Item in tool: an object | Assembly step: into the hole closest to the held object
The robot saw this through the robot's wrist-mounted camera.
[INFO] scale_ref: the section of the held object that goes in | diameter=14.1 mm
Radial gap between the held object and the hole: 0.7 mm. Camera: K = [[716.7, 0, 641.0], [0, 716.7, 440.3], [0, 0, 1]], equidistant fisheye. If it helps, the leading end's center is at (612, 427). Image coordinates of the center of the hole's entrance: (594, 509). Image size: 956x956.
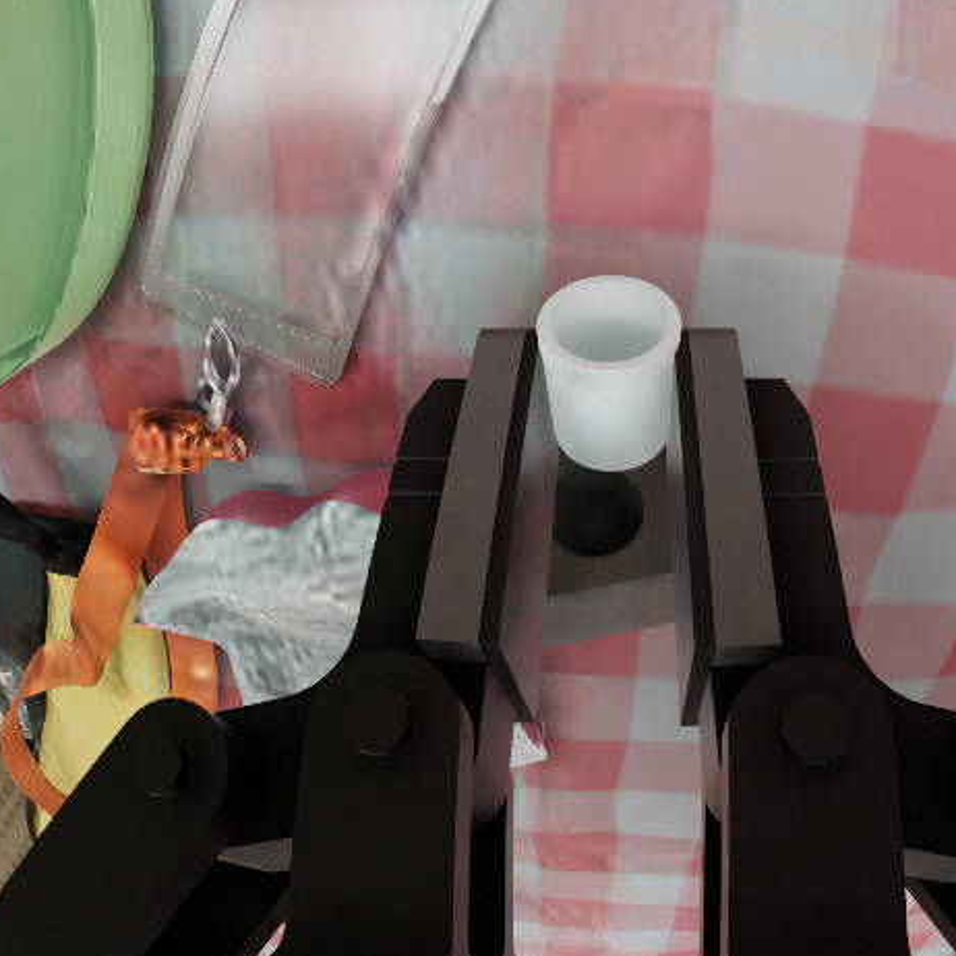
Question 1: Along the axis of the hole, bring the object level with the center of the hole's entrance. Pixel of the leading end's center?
(619, 521)

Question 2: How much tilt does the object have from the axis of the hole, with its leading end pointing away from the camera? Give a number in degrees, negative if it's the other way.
-7.1

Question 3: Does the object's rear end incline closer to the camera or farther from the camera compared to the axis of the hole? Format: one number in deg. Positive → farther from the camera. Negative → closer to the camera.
7.1

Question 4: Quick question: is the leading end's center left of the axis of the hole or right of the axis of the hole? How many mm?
3.6 mm right

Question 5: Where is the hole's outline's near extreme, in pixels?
(598, 556)

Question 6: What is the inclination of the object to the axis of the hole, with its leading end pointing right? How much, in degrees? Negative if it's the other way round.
-1.4

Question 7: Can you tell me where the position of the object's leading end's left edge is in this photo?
(554, 432)

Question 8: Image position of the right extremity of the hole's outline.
(644, 504)

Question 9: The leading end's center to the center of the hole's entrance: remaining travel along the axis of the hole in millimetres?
27.3 mm

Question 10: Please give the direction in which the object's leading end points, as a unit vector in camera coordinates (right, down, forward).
[-0.01, 0.61, 0.79]

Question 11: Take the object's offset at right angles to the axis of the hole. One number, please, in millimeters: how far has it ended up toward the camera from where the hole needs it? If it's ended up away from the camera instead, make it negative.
+2.4 mm

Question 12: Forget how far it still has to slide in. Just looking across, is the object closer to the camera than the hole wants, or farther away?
closer

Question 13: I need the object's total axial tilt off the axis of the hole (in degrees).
7.2
